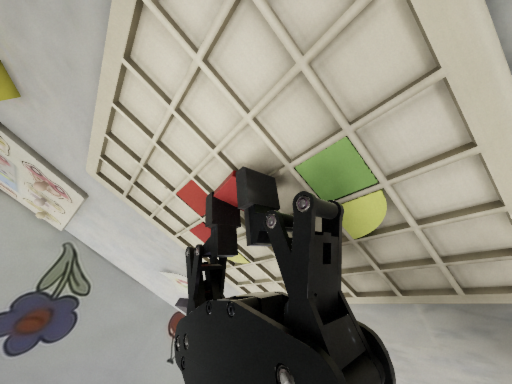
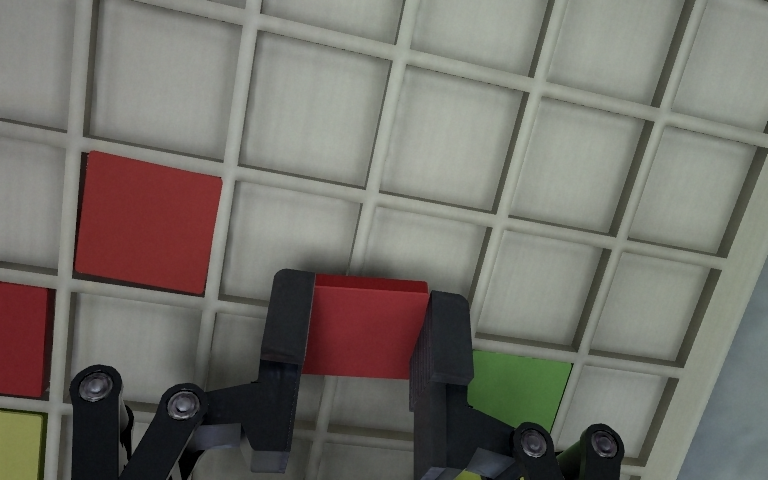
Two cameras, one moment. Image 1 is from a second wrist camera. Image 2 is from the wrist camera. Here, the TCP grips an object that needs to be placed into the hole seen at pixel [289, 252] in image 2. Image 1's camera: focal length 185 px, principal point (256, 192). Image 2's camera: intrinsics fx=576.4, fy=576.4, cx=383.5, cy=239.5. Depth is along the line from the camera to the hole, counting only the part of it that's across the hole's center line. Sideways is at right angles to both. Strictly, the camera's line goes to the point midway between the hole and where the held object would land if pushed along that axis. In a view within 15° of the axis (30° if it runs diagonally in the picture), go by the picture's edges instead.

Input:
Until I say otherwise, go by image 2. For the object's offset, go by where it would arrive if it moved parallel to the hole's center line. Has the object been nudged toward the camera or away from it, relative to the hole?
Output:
Away from it
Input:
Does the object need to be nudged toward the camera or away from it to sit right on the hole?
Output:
Toward it
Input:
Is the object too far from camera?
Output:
Yes
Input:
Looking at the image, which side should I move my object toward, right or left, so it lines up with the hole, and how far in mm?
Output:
Left, 13.4 mm
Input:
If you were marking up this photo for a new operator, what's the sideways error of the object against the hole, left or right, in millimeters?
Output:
Right, 13.4 mm
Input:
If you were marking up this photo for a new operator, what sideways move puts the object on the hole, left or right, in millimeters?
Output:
Left, 13.4 mm
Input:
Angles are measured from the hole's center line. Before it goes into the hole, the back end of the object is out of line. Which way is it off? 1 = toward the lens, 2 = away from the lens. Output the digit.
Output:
2
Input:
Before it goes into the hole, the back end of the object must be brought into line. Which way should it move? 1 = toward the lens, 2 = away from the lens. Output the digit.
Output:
1
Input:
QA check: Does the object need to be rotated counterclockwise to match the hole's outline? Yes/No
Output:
No
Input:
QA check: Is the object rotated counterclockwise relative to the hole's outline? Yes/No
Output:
Yes
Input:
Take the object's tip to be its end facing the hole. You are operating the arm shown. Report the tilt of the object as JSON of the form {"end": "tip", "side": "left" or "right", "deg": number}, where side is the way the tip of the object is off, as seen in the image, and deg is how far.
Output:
{"end": "tip", "side": "right", "deg": 6}
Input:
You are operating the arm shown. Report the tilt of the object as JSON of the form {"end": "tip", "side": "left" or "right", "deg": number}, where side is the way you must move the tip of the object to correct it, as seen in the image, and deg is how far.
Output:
{"end": "tip", "side": "left", "deg": 6}
